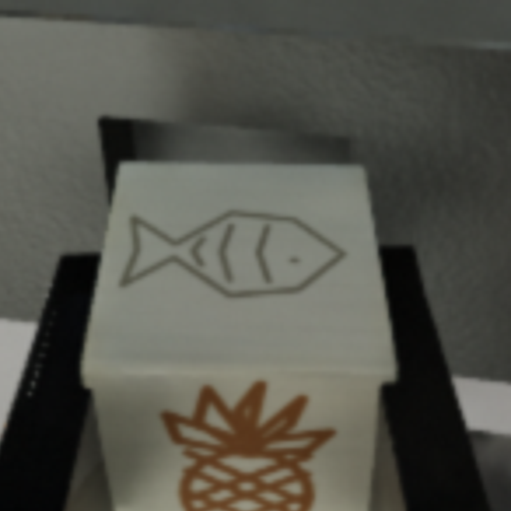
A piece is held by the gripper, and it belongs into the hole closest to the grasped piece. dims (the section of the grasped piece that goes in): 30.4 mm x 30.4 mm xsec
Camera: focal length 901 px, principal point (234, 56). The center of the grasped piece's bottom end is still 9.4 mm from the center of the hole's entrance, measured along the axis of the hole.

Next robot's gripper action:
Tilt the piece's rear end 9° left and 2° farther from the camera, pivoting on its leading end. Twist it 2° counterclockwise, as seen from its rear end. Shift the piece 3 mm left and 5 mm farther from the camera. Then slide it straight in.
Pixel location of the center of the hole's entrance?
(225, 222)
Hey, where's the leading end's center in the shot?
(240, 250)
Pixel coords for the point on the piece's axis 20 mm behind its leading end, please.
(238, 378)
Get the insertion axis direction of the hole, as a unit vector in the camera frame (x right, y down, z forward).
[0.18, -0.54, 0.82]
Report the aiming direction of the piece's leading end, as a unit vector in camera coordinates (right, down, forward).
[0.01, -0.54, 0.84]
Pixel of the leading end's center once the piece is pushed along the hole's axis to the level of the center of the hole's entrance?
(251, 203)
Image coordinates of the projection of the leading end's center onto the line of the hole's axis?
(212, 270)
